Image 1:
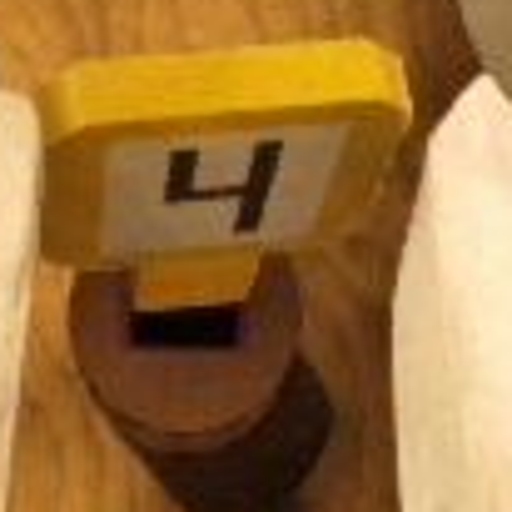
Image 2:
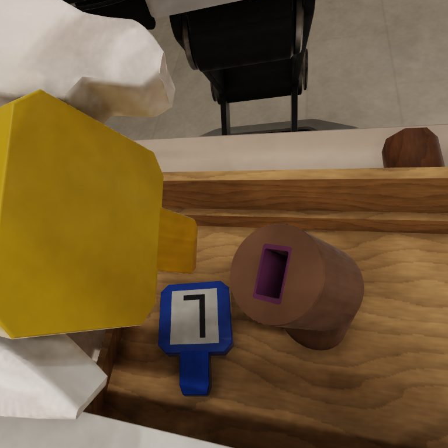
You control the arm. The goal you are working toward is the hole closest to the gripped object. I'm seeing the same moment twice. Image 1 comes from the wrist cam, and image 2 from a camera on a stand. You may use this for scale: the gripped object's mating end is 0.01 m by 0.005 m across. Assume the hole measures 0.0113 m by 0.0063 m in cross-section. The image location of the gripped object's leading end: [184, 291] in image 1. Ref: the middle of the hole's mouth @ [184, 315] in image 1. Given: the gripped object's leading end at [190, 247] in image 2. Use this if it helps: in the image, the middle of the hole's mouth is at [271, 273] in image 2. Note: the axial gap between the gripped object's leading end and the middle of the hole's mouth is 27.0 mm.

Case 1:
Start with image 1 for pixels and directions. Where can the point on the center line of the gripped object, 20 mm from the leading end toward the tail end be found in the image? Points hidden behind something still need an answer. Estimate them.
[205, 196]
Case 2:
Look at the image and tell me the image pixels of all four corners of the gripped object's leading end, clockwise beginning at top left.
[131, 275], [231, 265], [238, 307], [136, 317]
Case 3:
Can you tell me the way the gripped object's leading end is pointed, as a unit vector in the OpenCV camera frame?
[-0.03, 0.37, 0.93]
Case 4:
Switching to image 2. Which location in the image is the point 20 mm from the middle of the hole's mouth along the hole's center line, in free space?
[220, 257]
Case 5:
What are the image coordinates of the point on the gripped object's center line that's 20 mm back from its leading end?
[118, 232]
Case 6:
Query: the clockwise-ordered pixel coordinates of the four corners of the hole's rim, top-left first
[265, 248], [288, 251], [279, 299], [255, 293]
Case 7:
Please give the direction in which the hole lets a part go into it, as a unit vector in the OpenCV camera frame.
[0.71, 0.22, 0.67]
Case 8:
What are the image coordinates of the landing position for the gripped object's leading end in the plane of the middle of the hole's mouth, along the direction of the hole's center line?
[264, 270]
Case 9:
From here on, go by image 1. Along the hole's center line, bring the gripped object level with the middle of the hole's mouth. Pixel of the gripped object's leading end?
[180, 335]
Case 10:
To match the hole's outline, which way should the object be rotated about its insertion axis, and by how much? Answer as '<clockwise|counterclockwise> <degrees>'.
clockwise 9
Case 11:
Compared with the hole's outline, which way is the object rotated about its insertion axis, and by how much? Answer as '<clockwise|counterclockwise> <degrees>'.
counterclockwise 9
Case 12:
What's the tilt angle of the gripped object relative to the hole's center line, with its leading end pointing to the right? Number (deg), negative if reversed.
-4
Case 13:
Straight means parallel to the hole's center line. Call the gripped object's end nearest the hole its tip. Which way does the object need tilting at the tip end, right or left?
Right
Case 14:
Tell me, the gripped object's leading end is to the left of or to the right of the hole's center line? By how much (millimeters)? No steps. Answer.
0 mm
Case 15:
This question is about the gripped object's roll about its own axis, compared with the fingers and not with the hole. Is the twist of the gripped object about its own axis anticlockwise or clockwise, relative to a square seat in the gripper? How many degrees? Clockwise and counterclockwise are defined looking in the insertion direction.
10 degrees anticlockwise
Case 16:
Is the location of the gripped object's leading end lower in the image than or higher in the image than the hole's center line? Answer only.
Lower
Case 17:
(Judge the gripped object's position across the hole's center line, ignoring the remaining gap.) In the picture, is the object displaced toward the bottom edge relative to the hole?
Yes
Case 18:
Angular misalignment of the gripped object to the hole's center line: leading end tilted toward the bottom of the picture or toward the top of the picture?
Down
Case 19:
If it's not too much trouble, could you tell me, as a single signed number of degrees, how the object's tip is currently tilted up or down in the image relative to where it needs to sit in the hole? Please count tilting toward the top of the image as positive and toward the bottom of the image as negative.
-12°
